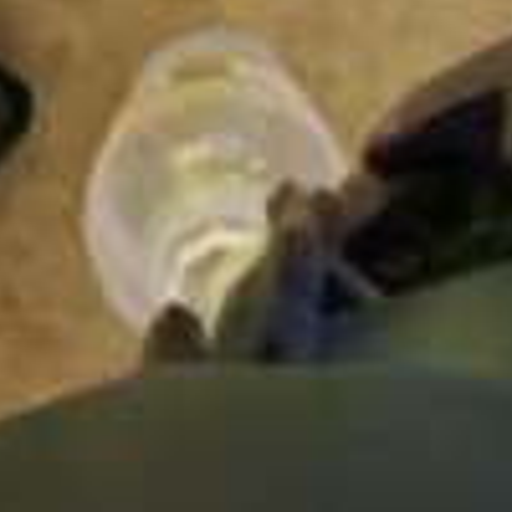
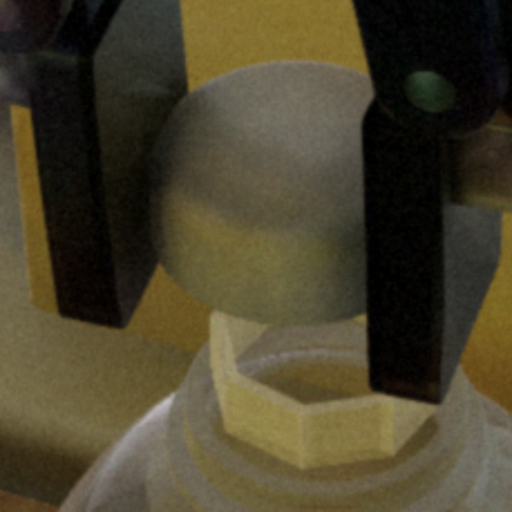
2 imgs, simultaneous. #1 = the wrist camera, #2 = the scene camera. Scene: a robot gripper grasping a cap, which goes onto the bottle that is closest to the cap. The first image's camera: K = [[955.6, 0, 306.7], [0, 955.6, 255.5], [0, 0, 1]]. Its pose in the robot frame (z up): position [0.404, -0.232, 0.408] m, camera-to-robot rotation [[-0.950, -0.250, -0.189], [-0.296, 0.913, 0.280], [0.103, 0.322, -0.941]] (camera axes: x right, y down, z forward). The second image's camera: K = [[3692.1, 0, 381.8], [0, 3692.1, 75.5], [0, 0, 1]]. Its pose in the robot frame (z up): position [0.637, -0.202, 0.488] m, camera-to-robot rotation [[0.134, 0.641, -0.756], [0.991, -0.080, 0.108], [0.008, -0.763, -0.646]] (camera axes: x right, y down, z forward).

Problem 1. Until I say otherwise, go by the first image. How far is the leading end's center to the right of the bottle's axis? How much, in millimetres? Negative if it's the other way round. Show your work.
Leading end at [278, 308], bottle at [228, 294]
Gap along the axis ≈ 5.7 mm
Pushed straight on, it lands at [276, 297]
Its miss has a component of 47.0 px to the right
Scale that way ≈ 5.29 px/mm
Offset = 47.0 / 5.29 = 8.9 mm
Answer: +8.9
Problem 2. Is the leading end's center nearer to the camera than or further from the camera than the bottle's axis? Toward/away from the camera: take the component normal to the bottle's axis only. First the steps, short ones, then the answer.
The first image: leading end at [278, 308], bottle at [228, 294]
The second image: leading end at [295, 228], bottle at [325, 331]
Let g be the gap along the axis, d the offset away from the first image's camera, and s the offset to the right in the first image
s ≈ 8.9 mm
In the first image it looks 3.2 mm out along the axis: 0.36 g + 0.93 d - 0.06 s = 3.2
In the second image it looks 10.1 mm out along the axis: 0.72 g + 0.35 d + 0.6 s = 10.1
Solving: g = 5.7 mm, d = 1.8 mm
Answer: further
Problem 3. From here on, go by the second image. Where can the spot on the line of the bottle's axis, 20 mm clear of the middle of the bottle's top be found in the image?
[325, 177]
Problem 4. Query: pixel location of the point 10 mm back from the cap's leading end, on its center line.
[295, 150]
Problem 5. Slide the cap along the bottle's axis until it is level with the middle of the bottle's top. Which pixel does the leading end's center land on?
[296, 270]
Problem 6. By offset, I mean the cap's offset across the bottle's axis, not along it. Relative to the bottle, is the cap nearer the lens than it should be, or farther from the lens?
Farther
